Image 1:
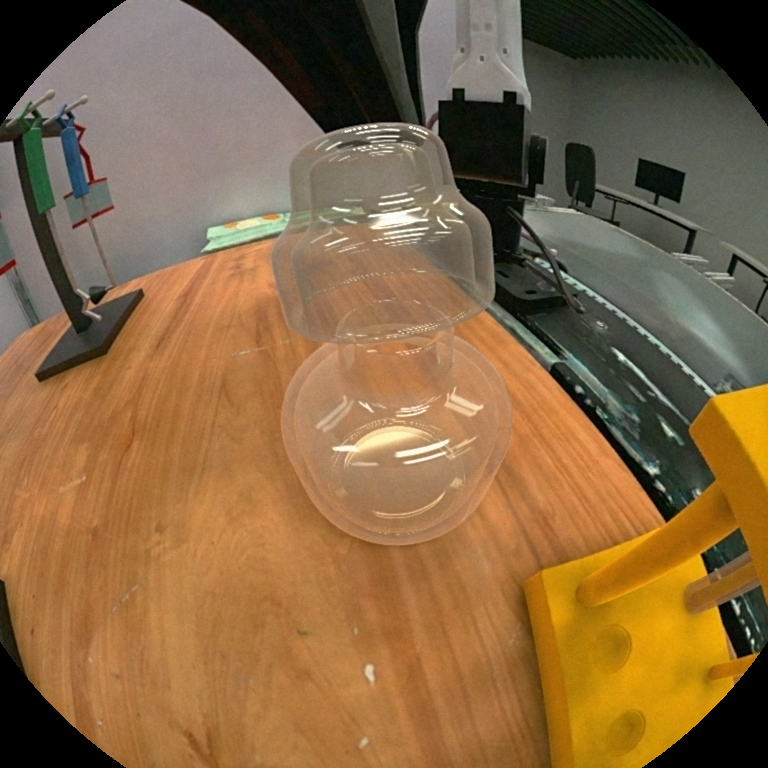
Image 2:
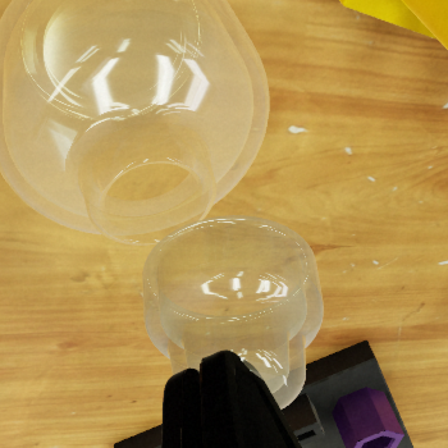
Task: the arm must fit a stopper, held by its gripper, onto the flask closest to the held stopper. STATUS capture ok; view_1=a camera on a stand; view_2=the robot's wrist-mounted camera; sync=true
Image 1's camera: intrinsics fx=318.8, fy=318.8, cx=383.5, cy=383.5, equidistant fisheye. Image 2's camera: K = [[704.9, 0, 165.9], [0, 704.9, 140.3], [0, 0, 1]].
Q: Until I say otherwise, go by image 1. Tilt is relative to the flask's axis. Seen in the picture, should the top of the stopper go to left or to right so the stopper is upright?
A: right
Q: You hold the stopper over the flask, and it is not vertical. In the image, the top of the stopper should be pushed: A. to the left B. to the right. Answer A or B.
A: B
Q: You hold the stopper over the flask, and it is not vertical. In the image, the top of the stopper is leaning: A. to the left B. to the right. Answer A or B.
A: A
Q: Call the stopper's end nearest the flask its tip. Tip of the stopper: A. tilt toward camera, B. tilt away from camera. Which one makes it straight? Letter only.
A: B
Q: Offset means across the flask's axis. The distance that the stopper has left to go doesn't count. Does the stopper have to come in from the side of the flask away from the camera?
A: No
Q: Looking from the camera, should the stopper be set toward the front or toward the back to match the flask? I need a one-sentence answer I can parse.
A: It should be set toward the back.
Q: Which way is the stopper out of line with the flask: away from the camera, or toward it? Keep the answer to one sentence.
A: It is out of line toward the camera.
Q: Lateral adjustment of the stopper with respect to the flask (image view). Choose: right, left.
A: Right
